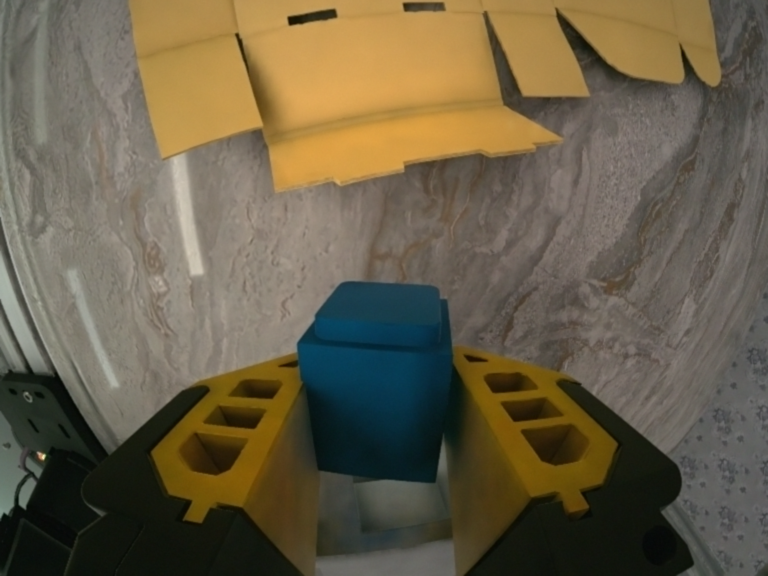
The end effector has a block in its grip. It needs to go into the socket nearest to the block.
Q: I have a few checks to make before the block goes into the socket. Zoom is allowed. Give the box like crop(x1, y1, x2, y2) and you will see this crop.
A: crop(220, 226, 570, 576)
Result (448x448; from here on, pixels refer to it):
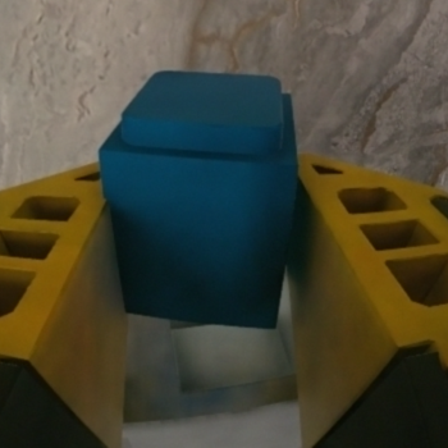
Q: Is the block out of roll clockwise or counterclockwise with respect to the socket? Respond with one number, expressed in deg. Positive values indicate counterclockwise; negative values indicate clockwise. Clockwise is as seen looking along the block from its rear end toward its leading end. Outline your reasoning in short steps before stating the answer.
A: Across its leading end, its midline runs from (138, 263) to (277, 277)
Matched to the socket, that would run from (136, 277) to (274, 263)
So it's rolled about 17° clockwise
Final answer: -17
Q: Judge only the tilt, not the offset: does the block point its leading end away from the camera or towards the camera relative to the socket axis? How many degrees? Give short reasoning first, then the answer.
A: If it were straight, the block would be seen about 38° from end-on
It's seen about 47° from end-on
Its rear end leans 47 - 38 = 9° away from the camera, so its leading end points towards the camera
Final answer: 9° towards
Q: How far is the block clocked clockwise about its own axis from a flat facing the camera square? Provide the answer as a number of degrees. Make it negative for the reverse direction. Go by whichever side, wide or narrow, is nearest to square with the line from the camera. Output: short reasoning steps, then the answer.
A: Across its leading end, its midline runs from (138, 263) to (277, 277)
Square to the camera, that would run from (136, 269) to (276, 271)
So it's rolled about 7° clockwise
Final answer: +7
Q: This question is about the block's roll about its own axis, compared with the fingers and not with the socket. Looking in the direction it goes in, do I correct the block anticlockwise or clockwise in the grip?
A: anticlockwise
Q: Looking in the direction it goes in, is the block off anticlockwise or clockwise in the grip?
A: clockwise
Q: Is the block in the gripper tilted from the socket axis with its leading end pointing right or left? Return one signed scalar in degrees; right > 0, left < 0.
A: 0
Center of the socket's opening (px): (237, 325)
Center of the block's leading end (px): (206, 272)
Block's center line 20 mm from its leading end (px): (207, 200)
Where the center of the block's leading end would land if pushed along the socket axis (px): (206, 323)
